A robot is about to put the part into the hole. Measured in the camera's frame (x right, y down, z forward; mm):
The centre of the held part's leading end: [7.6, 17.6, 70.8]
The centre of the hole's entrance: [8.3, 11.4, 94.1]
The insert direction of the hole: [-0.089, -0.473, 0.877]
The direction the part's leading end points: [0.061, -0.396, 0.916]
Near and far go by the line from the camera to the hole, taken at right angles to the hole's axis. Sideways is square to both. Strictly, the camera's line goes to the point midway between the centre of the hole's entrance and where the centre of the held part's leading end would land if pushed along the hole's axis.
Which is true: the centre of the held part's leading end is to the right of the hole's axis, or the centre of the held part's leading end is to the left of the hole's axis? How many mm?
left, 1 mm
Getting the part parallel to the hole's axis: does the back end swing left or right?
right
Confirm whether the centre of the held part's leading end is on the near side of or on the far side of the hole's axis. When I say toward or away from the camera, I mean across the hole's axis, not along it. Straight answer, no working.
near side
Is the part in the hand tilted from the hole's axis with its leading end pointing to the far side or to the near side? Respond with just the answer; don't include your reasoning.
far side
